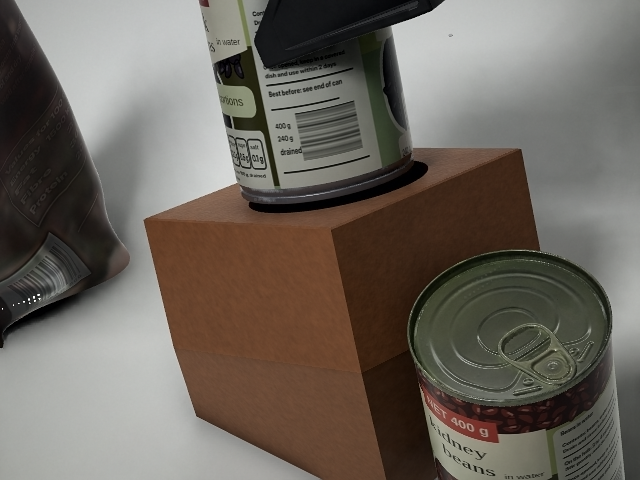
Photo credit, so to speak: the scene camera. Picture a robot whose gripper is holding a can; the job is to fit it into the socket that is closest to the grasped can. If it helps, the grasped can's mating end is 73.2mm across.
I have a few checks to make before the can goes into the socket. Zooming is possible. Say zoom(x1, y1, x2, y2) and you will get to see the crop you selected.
zoom(140, 0, 500, 360)
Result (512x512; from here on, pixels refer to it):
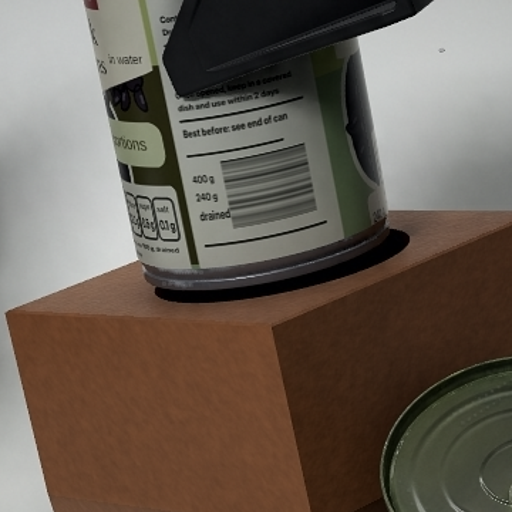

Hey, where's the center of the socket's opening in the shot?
(281, 263)

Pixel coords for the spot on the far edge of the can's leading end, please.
(261, 224)

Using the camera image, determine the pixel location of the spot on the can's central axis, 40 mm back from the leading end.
(240, 117)

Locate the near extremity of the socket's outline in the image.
(288, 291)

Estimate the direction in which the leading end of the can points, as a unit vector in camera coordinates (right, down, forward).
[0.19, 0.95, 0.27]

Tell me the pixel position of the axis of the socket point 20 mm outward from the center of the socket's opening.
(267, 196)

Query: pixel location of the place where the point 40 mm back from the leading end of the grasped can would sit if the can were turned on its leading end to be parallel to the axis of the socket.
(238, 116)

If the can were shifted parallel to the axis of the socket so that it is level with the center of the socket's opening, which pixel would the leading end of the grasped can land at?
(269, 263)

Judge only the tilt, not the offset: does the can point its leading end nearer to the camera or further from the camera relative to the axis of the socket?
further

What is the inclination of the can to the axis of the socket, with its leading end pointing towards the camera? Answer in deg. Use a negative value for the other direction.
-2

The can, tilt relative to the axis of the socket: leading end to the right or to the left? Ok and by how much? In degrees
left, 1 degree

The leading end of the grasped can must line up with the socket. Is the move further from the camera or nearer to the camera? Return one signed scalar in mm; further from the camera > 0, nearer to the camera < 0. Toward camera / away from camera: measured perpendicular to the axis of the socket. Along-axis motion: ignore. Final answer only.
-4.2

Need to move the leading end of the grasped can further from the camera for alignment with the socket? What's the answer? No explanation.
no
